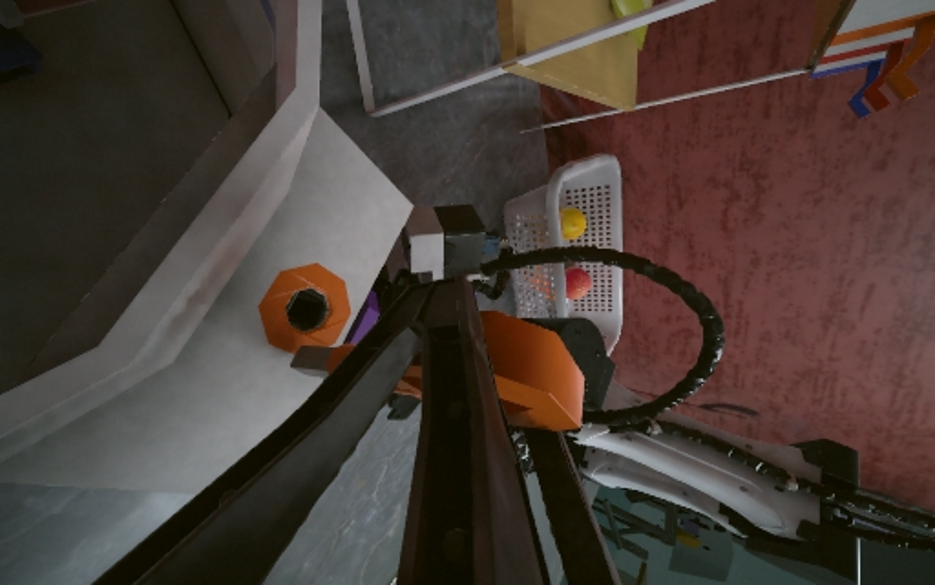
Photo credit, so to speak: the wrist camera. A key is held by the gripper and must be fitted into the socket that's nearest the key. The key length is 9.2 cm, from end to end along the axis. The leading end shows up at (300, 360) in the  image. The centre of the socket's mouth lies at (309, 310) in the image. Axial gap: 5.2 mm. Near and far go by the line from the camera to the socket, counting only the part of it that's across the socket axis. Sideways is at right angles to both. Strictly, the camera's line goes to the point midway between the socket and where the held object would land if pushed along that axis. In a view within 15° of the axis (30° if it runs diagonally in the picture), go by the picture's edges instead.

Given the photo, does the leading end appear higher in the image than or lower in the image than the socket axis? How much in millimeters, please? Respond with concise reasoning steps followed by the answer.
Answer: Leading end at (300, 360), socket at (309, 310)
Gap along the axis ≈ 5.2 mm
Pushed straight in, it lands at (292, 357)
Its miss has a component of 50.0 px down in the image
Scale that way ≈ 2.92 px/mm
Offset = 50.0 / 2.92 = 17.1 mm
Answer: lower, 17.1 mm
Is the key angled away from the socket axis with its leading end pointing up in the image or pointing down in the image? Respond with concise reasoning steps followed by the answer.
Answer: Leading end at (300, 360)
50 mm back along its center line: (412, 370)
If it were straight, that would be at (395, 402)
The difference has a component of 36.2 px up in the image
At about 4.0 px/mm, that's 36.2 / 4.0 = 9.0 mm
Its rear end leans asin(9.0 / 50) = 10° that way, so its leading end points down in the image
Answer: down
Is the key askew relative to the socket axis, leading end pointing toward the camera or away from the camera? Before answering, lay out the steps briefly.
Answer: If it were straight, the key would be seen about 30° from end-on
It's seen about 34° from end-on
Its rear end leans 34 - 30 = 4° away from the camera, so its leading end points toward the camera
Answer: toward
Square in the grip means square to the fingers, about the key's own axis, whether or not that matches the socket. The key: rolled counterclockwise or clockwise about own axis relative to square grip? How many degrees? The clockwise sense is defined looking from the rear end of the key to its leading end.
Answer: counterclockwise, 6 degrees
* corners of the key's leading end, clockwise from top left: (296, 347), (312, 355), (303, 373), (287, 365)
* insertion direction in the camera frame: [-0.78, -0.10, 0.62]
